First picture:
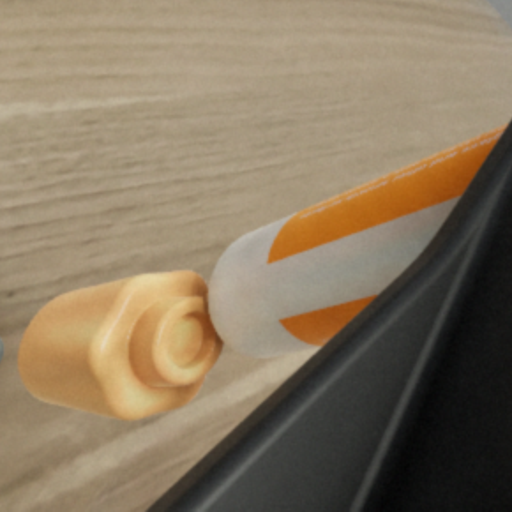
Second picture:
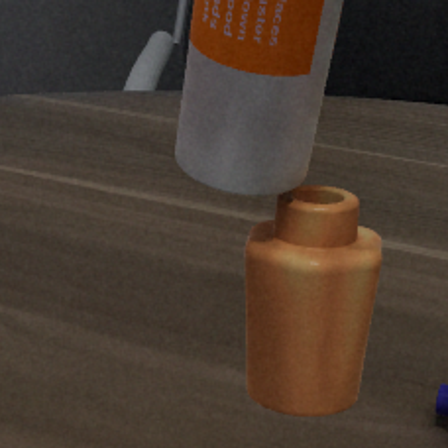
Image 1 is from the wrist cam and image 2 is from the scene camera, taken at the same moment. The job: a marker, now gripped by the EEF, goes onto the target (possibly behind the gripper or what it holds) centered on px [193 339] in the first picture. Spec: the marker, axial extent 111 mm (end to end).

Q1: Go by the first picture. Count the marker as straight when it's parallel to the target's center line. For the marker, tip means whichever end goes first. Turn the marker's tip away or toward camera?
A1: toward

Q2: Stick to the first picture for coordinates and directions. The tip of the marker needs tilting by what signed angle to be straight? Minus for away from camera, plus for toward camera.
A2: +12.4°

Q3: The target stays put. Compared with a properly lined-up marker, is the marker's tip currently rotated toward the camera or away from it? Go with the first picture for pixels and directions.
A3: The tip is rotated 12.4° away from the camera.

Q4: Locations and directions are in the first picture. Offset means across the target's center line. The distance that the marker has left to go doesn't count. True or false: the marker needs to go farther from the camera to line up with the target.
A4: False

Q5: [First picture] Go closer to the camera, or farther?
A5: Closer.

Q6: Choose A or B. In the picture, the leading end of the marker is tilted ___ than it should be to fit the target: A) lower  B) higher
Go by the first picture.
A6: A

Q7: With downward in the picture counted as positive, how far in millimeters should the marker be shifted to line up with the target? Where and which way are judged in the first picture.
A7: +5.6 mm

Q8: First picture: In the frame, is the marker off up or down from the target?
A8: up

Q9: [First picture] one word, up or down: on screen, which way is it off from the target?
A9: up
